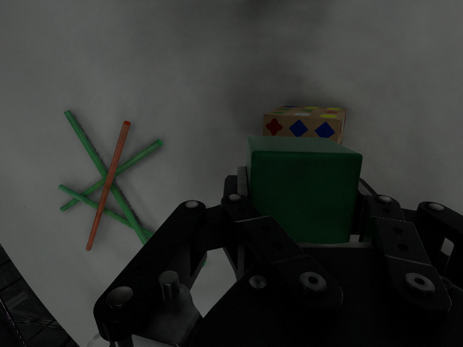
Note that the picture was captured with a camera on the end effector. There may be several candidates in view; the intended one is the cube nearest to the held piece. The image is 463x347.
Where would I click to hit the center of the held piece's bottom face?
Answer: (284, 175)
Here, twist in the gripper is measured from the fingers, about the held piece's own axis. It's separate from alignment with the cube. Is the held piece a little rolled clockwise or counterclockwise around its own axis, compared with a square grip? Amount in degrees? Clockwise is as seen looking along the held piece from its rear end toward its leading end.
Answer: Clockwise, 1 degree
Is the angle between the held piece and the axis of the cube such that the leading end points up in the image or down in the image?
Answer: Down
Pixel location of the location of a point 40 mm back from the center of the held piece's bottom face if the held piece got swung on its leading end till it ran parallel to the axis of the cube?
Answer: (263, 201)
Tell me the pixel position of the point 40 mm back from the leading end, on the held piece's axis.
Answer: (298, 197)
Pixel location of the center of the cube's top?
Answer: (297, 153)
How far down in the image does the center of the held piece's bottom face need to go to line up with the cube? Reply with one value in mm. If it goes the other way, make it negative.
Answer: -5.5
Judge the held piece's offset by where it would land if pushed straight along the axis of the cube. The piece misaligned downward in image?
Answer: Yes
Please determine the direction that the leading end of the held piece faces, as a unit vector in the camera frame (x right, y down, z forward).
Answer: [0.00, -0.28, 0.96]
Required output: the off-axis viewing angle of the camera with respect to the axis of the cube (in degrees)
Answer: 20 degrees
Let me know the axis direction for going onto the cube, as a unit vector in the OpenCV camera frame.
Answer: [0.42, -0.33, 0.84]
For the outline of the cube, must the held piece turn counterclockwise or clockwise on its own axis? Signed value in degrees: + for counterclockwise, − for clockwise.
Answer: 1
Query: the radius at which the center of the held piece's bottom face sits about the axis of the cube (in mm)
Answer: 5.5 mm
